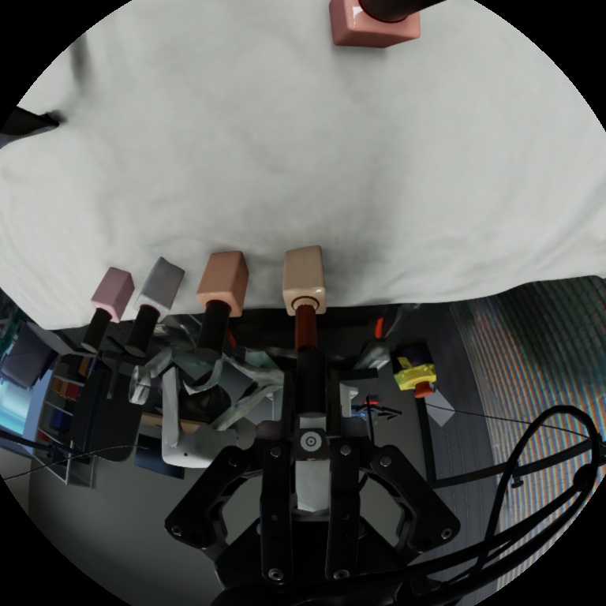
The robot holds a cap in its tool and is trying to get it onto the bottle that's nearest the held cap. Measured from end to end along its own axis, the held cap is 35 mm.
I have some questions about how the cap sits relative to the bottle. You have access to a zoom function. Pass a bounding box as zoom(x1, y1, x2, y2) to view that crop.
zoom(220, 320, 340, 440)
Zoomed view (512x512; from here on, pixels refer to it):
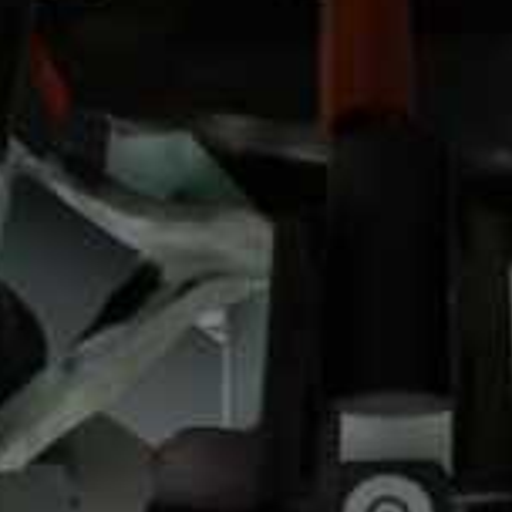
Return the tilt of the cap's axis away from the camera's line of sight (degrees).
65°
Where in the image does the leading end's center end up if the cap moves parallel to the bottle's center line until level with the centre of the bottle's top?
[391, 136]
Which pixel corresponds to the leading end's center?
[391, 153]
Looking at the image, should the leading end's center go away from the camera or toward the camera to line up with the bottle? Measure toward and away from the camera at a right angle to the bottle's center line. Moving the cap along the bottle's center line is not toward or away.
Toward
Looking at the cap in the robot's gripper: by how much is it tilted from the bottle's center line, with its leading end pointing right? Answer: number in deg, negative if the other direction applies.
1
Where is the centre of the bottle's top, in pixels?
[367, 126]
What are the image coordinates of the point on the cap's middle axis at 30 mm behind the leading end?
[394, 370]
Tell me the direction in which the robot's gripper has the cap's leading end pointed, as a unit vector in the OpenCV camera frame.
[0.01, -0.79, 0.61]
